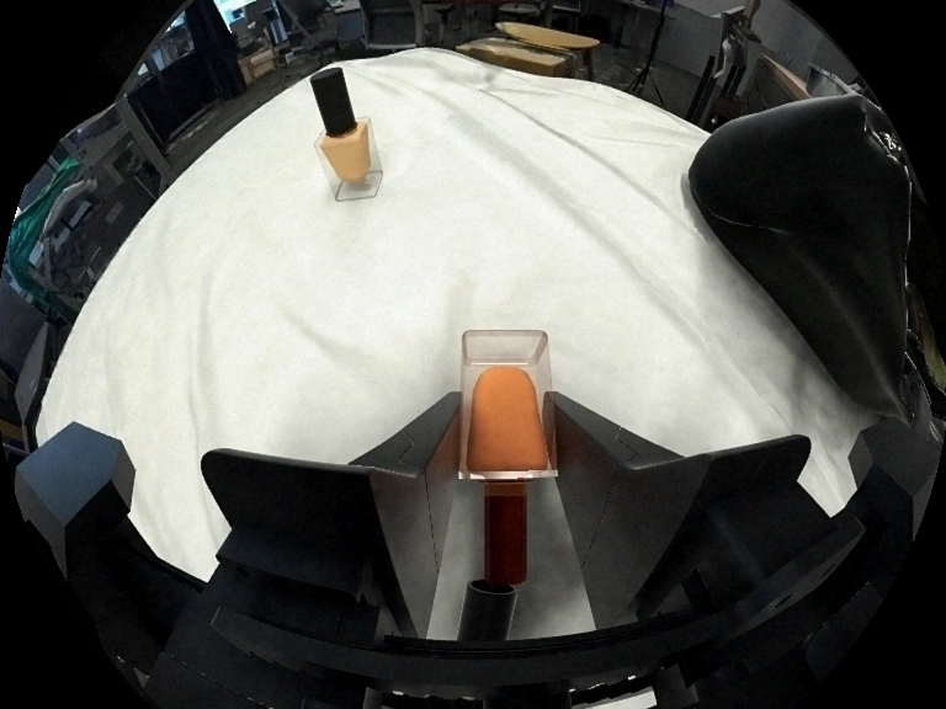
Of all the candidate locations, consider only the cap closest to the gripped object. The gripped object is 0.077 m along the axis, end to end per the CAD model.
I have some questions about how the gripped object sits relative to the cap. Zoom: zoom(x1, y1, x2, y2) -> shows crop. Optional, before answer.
zoom(380, 440, 590, 650)
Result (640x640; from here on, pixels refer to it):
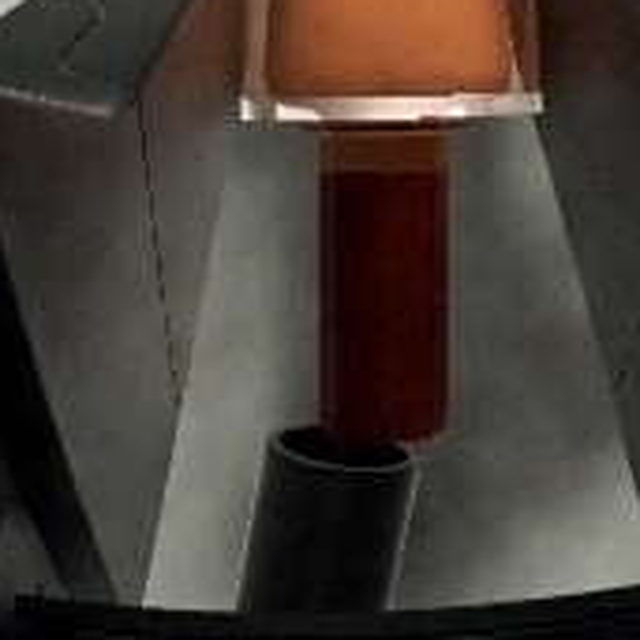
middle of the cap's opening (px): (342, 447)
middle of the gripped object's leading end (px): (383, 426)
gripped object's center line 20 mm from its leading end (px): (383, 240)
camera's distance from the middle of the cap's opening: 11.6 cm
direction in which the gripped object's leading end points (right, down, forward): [0.00, 0.93, -0.37]
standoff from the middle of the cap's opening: 5 mm
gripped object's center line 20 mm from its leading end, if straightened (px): (414, 241)
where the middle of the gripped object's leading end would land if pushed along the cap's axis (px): (374, 470)
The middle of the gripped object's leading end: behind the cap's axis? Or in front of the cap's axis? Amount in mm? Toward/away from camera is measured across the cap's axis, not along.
7 mm in front
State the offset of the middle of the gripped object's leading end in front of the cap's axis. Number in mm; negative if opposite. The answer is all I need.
7
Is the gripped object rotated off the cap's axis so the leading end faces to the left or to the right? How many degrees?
9 degrees right
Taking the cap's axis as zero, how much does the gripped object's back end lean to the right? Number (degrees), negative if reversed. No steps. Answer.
-9
